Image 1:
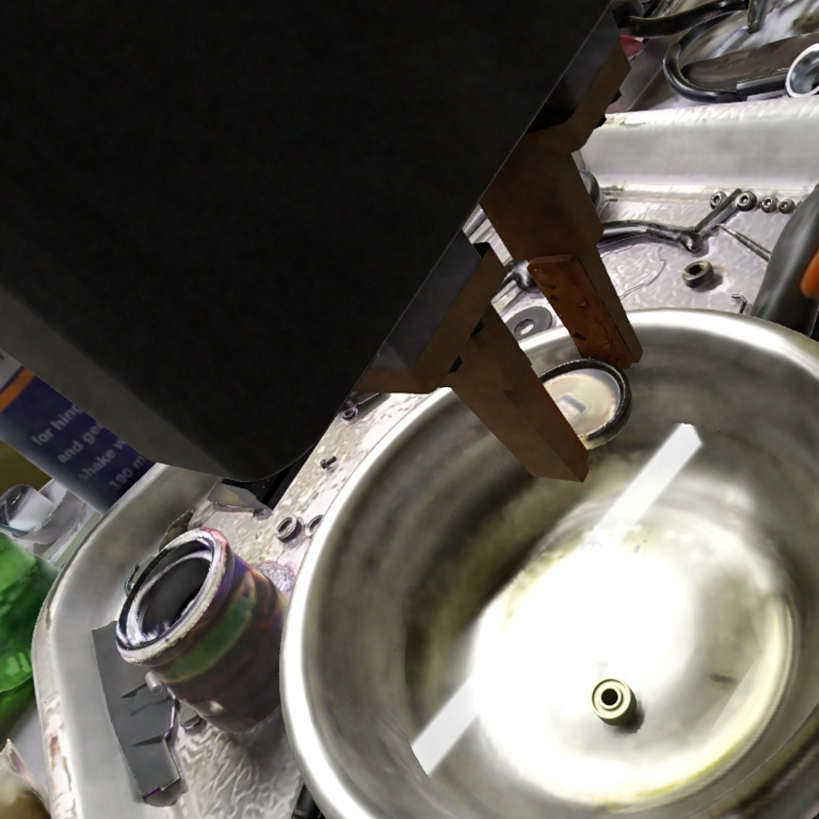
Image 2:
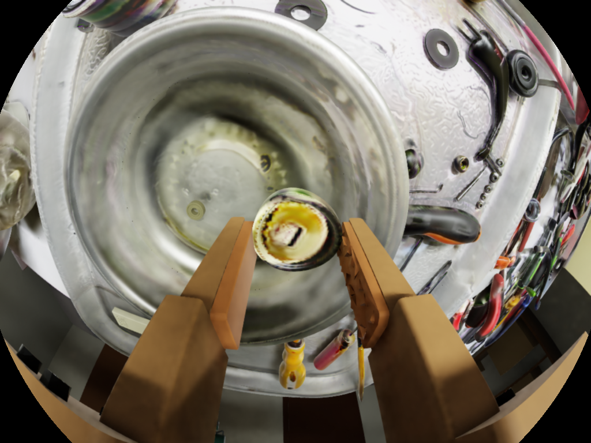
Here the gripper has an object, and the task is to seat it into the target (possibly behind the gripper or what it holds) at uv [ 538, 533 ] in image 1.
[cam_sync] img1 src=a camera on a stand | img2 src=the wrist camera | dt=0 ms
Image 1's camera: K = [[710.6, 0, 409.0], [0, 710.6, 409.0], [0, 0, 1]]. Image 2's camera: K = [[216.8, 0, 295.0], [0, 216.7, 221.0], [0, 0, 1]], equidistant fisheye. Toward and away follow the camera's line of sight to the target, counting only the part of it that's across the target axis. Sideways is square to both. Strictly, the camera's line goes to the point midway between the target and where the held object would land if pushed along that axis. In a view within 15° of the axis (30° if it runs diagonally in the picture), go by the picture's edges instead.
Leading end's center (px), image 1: (574, 411)
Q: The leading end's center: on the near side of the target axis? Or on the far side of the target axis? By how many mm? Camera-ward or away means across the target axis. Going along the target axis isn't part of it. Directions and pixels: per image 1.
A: 23.3 mm to the far side
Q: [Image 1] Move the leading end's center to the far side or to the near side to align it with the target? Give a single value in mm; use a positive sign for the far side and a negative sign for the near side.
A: -23.3
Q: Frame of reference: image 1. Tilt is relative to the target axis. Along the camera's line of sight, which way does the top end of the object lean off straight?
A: Toward the camera
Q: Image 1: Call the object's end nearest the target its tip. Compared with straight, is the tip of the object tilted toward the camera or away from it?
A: The tip is tilted 7.0° away from the camera.
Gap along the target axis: 3.5 mm
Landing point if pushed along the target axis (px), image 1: (579, 420)
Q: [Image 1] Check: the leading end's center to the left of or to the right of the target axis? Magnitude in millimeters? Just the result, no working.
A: 22.6 mm right
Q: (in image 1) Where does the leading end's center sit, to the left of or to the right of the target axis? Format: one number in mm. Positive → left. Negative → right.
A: -22.6
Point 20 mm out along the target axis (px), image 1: (495, 479)
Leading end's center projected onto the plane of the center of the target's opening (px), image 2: (293, 223)
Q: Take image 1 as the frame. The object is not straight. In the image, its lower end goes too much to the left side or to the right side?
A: left
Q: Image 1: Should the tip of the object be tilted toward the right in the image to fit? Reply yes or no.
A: yes
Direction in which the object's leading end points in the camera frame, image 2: [-0.02, -0.59, 0.81]
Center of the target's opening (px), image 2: (197, 234)
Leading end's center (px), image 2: (294, 229)
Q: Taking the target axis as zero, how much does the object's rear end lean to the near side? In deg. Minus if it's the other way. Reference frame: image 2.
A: -7.9
